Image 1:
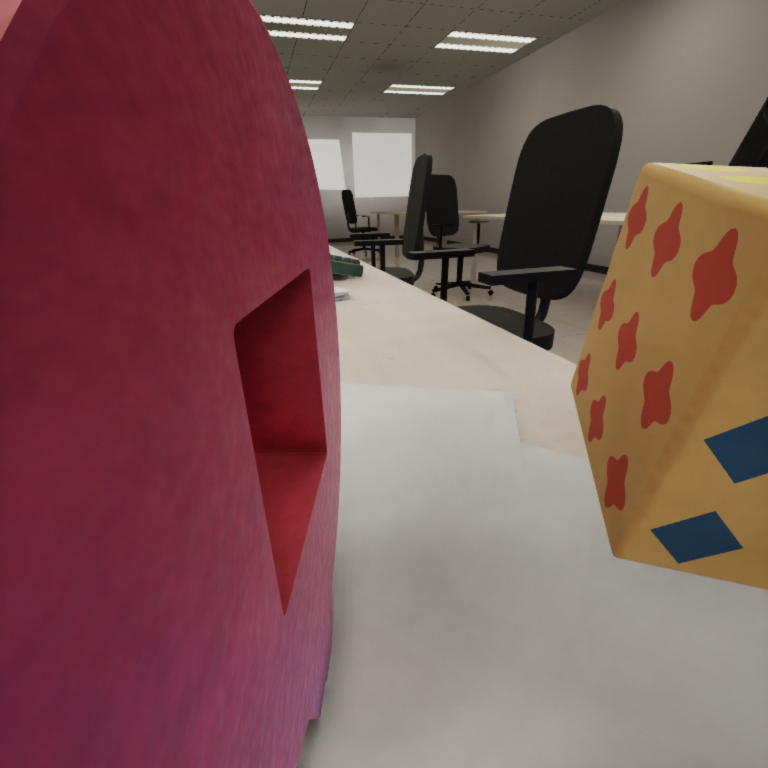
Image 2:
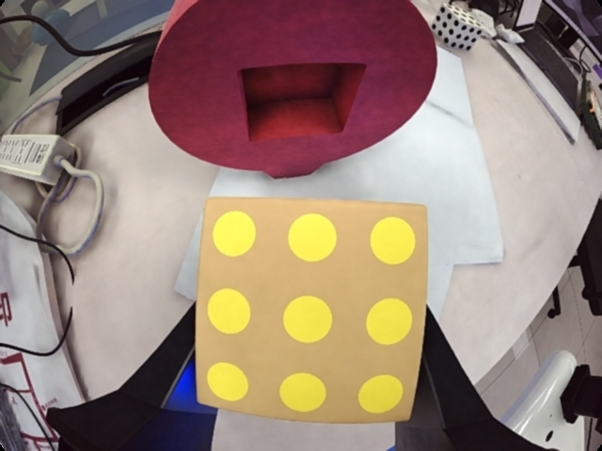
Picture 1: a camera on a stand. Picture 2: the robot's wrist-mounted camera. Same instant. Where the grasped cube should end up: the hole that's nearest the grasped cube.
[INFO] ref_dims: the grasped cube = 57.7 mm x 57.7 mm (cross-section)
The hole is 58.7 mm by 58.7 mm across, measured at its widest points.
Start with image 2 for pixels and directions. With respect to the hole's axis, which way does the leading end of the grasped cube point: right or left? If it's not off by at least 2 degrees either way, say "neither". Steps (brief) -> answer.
Leading end at (317, 220)
50 mm back along its center line: (309, 361)
If it were straight, that would be at (342, 362)
The difference has a component of 33.6 px left
At about 2.92 px/mm, that's 33.6 / 2.92 = 11.5 mm
Its tail end leans asin(11.5 / 50) = 13° that way, so its leading end points right
So: Right

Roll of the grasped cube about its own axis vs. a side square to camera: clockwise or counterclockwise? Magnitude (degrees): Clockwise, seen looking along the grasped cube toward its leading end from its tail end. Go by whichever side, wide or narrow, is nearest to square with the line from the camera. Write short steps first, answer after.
Across its leading end, its midline runs from (238, 217) to (397, 223)
Square to the camera, that would run from (237, 216) to (397, 224)
So it's rolled about 2° counterclockwise
So: 2 degrees counterclockwise

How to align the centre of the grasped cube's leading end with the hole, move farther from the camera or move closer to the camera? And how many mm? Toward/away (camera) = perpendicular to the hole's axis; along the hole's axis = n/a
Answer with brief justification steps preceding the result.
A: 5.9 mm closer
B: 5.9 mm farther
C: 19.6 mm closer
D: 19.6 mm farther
Image 2: leading end at (317, 220), hole at (300, 105)
Image 1: leading end at (626, 342), hole at (298, 415)
Let g be the gap along the axis, d the offset away from image 2's camera, and s the offset to the right in image 2
s ≈ -2.8 mm
In image 2 it looks 38.9 mm out along the axis: 0.76 g + 0.65 d + 0.01 s = 38.9
In image 1 it looks -13.3 mm across the axis (down is positive): 0.77 d - 0.63 s = -13.3
Solving: g = 68.0 mm, d = -19.6 mm
So: D

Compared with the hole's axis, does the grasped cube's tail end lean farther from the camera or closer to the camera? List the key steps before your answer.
If it were straight, the grasped cube would be seen about 76° from end-on
It's seen about 79° from end-on
Its tail end leans 79 - 76 = 3° farther from the camera, so its leading end points closer to the camera
So: Farther

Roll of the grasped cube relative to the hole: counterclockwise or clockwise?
Counterclockwise

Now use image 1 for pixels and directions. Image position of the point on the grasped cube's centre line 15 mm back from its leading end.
(713, 352)

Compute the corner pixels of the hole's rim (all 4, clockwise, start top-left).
(231, 326), (309, 266), (327, 452), (284, 620)

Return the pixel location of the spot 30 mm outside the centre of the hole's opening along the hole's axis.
(428, 413)

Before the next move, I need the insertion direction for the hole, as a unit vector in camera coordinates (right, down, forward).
[-1.00, 0.02, 0.02]

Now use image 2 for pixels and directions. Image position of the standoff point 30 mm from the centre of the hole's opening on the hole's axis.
(310, 153)

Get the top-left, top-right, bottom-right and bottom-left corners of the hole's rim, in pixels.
(236, 69), (367, 63), (342, 132), (249, 142)

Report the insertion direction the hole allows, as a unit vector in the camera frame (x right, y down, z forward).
[-0.17, -0.96, 0.24]

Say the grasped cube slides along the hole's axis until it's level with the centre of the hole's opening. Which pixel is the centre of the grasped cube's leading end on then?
(288, 81)

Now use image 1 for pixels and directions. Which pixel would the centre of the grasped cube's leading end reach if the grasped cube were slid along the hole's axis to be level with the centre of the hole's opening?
(282, 348)
